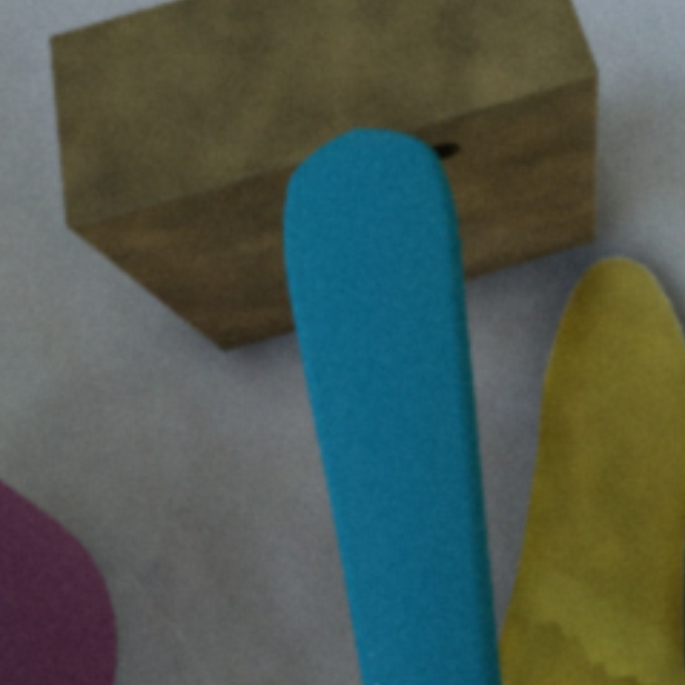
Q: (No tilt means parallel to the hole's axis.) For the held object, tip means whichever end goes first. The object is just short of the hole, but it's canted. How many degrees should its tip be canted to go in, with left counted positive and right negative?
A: +5°

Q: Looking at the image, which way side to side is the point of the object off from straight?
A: Right

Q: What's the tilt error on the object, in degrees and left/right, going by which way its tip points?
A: 5° right

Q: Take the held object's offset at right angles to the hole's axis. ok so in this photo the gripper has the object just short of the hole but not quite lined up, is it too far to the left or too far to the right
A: too far to the left

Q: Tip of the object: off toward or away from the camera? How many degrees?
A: Away, 14°

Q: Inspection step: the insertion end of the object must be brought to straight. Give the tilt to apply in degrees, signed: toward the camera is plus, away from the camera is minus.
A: 14°

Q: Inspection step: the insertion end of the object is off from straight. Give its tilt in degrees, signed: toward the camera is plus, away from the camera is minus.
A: -14°

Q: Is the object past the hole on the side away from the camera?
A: No

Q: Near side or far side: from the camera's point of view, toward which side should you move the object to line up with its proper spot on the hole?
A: Far side

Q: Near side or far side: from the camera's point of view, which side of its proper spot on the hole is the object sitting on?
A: Near side
